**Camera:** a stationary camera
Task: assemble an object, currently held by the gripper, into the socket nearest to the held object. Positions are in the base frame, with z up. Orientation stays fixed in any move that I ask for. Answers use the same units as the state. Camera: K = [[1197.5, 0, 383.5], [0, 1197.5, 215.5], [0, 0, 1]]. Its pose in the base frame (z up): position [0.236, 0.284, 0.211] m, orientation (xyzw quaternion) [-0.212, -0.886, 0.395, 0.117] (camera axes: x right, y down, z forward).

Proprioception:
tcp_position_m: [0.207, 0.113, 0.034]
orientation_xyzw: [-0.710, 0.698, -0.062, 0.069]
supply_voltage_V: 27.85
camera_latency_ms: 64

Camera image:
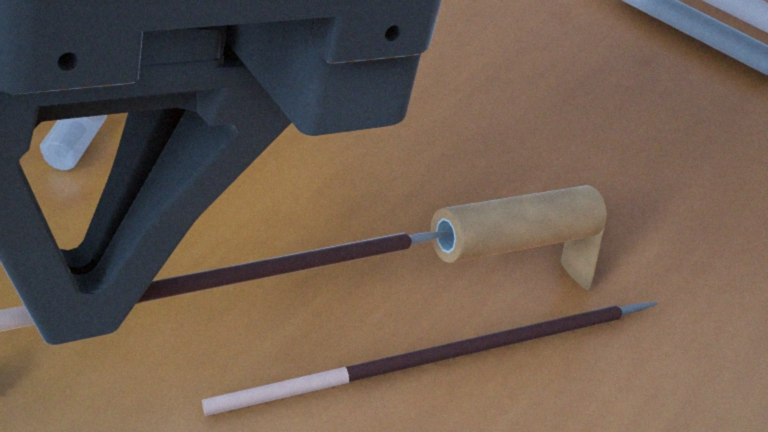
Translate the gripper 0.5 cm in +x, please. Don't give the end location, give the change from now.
[0.005, 0.000, 0.000]
